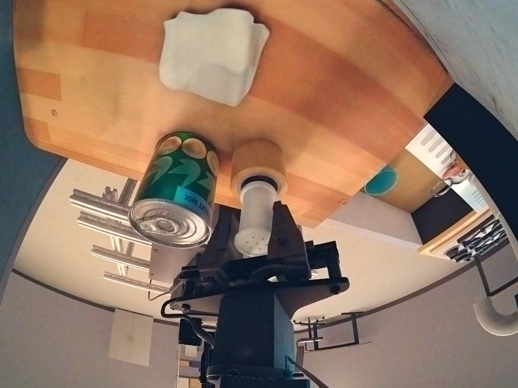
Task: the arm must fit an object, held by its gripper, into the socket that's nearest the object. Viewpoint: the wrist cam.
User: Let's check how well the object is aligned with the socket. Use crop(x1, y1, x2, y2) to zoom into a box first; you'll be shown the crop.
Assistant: crop(200, 180, 320, 300)
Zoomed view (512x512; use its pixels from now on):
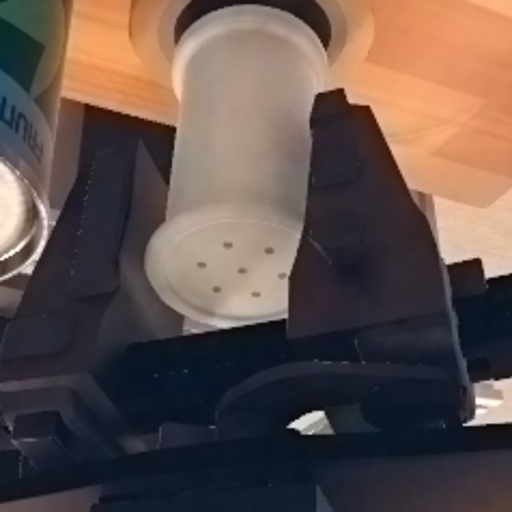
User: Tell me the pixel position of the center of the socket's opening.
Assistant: (252, 36)
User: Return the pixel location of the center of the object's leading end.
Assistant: (250, 65)
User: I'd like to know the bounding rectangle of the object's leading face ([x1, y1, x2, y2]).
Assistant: [173, 2, 327, 123]
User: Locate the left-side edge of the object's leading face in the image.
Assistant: (173, 65)
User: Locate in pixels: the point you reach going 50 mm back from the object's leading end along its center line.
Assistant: (242, 268)
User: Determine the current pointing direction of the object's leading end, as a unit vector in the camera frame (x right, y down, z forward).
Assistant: [0.02, -0.62, 0.79]
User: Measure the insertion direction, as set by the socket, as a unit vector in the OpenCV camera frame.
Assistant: [-0.02, -0.77, 0.64]
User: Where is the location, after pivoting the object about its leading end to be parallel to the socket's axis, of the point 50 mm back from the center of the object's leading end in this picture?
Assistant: (255, 303)
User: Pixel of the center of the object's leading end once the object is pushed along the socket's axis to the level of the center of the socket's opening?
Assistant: (249, 44)
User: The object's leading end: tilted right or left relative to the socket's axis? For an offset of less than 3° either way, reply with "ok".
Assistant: ok
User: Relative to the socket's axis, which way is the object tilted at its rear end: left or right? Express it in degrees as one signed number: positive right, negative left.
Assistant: -2
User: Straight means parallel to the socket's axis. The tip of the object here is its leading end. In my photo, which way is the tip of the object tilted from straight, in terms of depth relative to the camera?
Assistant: Away from the camera
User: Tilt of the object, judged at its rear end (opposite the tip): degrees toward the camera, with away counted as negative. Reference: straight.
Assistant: 12°
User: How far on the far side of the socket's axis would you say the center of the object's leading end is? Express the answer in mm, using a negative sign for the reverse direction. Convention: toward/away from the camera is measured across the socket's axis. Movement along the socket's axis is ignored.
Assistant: 2.3
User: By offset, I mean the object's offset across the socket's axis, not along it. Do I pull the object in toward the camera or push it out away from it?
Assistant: Pull it in toward the camera, 2.3 mm.
